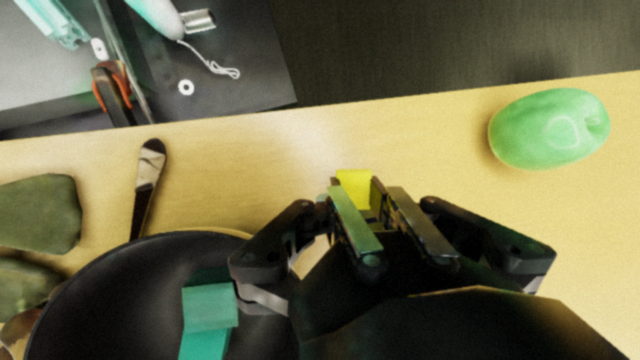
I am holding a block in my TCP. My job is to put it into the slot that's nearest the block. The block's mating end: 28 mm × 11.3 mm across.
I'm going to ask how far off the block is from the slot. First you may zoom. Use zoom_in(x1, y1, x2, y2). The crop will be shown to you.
zoom_in(290, 130, 420, 260)
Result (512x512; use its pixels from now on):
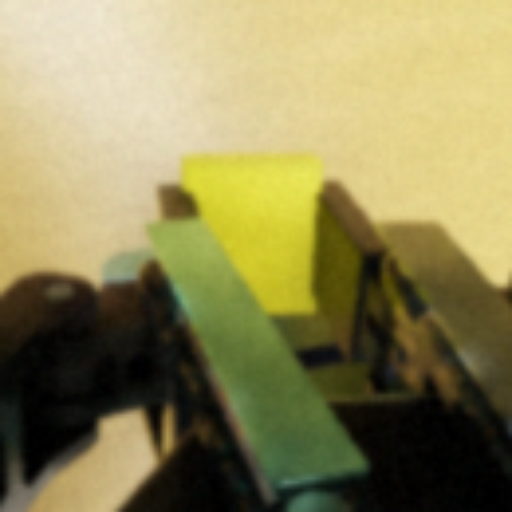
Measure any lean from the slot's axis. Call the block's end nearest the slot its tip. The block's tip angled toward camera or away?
away
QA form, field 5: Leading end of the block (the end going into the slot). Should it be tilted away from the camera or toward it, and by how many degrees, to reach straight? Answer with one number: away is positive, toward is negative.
-5°
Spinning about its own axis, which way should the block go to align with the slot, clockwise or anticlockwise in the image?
It should go anticlockwise.
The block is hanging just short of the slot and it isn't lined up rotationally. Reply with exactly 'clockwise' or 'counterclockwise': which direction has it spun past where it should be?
clockwise
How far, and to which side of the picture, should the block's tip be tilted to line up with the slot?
9° to the right
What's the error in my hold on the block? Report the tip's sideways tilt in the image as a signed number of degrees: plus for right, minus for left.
-9°
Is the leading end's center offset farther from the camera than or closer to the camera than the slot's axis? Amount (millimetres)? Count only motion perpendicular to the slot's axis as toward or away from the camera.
Can't tell exactly from this view: somewhere between 9 mm closer and 3 mm farther. A closer look or another angle would help.
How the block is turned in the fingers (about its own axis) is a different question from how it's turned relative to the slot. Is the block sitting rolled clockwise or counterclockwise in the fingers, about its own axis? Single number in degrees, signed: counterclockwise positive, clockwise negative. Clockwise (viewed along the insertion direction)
-5
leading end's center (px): (246, 306)
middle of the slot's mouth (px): (329, 354)
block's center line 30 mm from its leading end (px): (248, 168)
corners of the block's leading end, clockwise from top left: (181, 297), (306, 298), (315, 315), (182, 314)
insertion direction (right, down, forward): [0.15, 0.98, 0.09]
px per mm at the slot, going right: 4.7
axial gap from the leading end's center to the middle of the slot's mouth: 13 mm
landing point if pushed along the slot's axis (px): (254, 366)
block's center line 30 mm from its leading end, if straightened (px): (226, 168)
